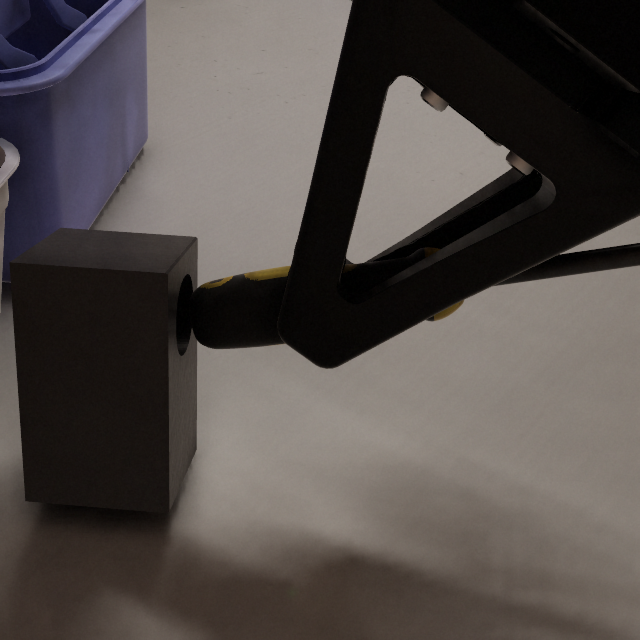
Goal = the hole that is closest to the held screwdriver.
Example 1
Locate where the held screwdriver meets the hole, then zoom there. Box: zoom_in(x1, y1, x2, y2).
zoom_in(130, 240, 300, 410)
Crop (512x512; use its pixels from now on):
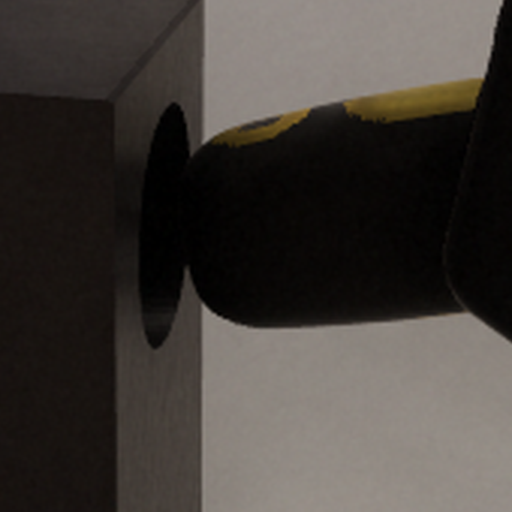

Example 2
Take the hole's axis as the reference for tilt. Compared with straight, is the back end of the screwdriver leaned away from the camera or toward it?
Toward the camera

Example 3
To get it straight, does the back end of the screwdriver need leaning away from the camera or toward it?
Away from the camera

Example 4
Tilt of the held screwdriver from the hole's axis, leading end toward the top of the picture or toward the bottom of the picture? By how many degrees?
Down, 12.0 degrees

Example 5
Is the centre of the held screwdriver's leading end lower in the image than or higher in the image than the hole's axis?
Lower

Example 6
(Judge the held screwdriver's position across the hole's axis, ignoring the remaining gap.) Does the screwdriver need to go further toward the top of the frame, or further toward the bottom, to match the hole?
Further toward the top

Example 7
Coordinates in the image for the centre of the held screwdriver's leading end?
(188, 236)

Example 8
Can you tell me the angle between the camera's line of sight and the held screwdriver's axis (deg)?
74.9 degrees

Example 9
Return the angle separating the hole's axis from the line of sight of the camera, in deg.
78.4 degrees

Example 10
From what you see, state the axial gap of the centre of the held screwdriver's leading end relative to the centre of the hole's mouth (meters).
0.0019 m

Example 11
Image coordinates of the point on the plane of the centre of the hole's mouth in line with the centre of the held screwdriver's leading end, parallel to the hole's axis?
(164, 234)

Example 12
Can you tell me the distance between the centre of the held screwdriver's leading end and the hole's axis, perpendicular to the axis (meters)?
0.0008 m
